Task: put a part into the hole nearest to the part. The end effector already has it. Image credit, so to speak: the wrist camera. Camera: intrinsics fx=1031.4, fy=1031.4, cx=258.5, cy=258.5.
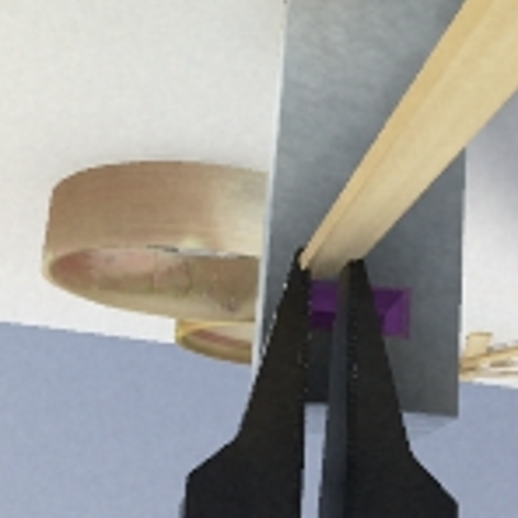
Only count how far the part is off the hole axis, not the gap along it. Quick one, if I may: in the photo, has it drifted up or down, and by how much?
Up, 4 mm
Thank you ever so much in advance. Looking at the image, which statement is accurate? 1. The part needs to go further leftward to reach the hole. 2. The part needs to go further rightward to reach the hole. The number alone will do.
2
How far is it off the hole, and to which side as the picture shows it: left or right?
6 mm to the left
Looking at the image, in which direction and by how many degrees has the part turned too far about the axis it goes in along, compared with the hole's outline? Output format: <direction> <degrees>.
counterclockwise 20
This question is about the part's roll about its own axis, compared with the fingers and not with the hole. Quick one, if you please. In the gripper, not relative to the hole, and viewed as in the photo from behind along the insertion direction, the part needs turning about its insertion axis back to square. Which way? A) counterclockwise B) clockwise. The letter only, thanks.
B
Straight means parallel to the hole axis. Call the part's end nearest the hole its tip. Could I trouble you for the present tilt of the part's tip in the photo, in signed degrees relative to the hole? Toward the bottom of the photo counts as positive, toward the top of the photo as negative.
-2°
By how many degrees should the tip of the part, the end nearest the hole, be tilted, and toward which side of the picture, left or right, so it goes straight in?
4° to the right
